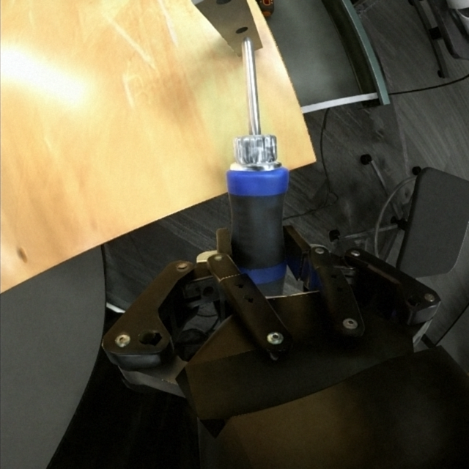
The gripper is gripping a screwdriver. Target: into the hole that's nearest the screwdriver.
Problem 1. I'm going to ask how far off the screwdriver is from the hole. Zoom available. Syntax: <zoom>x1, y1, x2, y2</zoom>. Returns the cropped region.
<zoom>210, 0, 310, 100</zoom>
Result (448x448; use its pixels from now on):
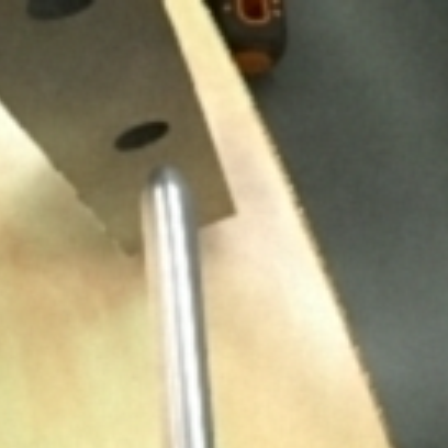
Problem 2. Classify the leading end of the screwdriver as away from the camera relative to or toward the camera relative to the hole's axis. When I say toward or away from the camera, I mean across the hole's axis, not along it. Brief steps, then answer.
Leading end at (164, 170), hole at (141, 136)
Gap along the axis ≈ 7.0 mm
Pushed straight in, it lands at (141, 126)
Its miss has a component of 8.8 px toward the camera
Scale that way ≈ 2.97 px/mm
Offset = 8.8 / 2.97 = 3.0 mm
=> Toward
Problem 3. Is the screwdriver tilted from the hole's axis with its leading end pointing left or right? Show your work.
Leading end at (164, 170)
30 mm back along its center line: (182, 390)
If it were straight, that would be at (263, 375)
The difference has a component of 80.0 px left
At about 8.28 px/mm, that's 80.0 / 8.28 = 9.7 mm
Its rear end leans asin(9.7 / 30) = 19° that way, so its leading end points right
=> Right
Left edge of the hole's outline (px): (114, 147)
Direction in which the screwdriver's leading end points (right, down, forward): [-0.07, -0.91, -0.42]
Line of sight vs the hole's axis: 67 degrees
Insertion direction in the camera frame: [-0.39, -0.85, -0.35]
